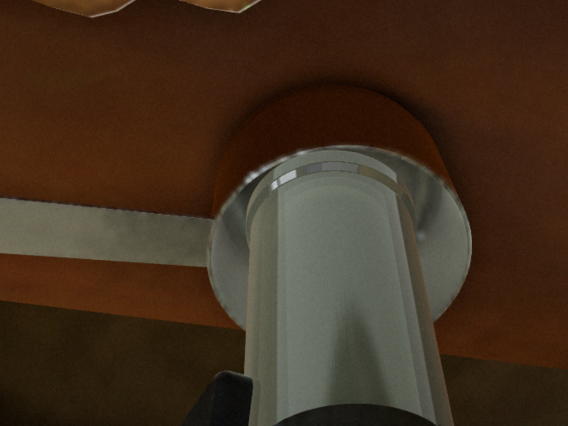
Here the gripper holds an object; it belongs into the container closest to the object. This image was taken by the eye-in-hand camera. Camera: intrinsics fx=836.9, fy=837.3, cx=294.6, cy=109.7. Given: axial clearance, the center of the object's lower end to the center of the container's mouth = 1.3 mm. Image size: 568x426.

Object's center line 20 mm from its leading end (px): (335, 290)
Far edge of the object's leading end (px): (339, 279)
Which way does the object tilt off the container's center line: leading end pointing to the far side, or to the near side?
Near side
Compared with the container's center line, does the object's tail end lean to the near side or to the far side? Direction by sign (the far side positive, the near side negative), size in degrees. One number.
3.8
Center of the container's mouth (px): (339, 259)
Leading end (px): (330, 218)
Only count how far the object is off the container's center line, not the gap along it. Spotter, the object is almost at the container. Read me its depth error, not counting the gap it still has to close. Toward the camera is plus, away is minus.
+11.6 mm
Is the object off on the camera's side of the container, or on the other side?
the camera's side
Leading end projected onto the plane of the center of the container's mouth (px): (329, 214)
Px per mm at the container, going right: 4.9
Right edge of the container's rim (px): (468, 242)
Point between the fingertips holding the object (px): (320, 421)
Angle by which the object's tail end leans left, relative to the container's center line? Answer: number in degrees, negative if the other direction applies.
2.1
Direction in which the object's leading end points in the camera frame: [-0.01, -0.53, 0.85]
